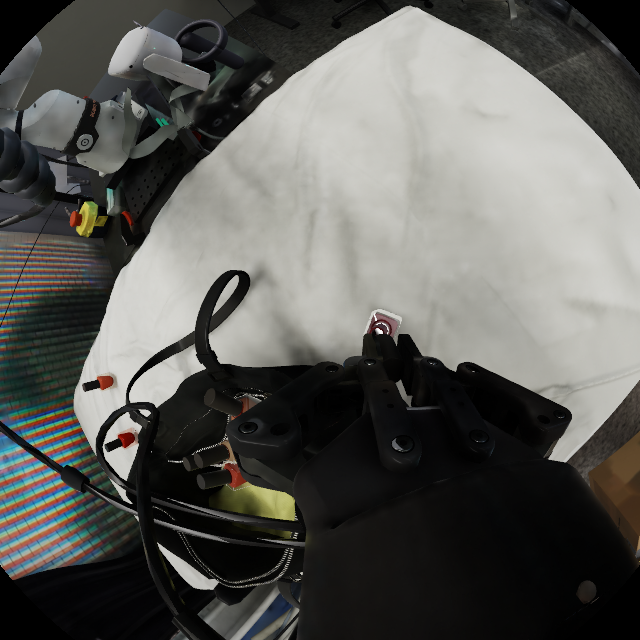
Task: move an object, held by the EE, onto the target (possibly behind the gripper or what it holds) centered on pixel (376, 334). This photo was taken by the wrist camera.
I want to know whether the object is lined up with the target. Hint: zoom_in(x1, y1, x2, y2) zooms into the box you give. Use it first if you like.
zoom_in(340, 300, 440, 400)
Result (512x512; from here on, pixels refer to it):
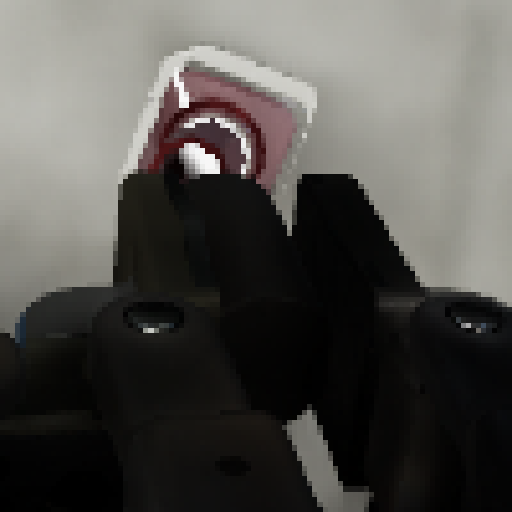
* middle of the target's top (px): (189, 178)
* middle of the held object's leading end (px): (216, 230)
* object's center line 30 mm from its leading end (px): (255, 345)
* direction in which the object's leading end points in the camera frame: [0.06, -0.34, 0.94]
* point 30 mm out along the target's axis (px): (160, 209)

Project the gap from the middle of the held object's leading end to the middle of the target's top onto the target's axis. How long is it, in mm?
Hard to tell when looking along the axis: roughly 22 to 44 mm. A look from the side would settle it.
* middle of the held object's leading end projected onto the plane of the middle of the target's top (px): (233, 202)

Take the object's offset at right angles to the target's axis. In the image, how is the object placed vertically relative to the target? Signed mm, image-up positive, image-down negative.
-3.3 mm

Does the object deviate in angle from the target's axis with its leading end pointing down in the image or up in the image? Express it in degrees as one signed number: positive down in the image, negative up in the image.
-15

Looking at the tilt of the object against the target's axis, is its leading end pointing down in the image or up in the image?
up

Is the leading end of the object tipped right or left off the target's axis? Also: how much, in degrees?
left, 15 deg

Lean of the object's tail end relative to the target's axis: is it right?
yes
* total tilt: 21 deg
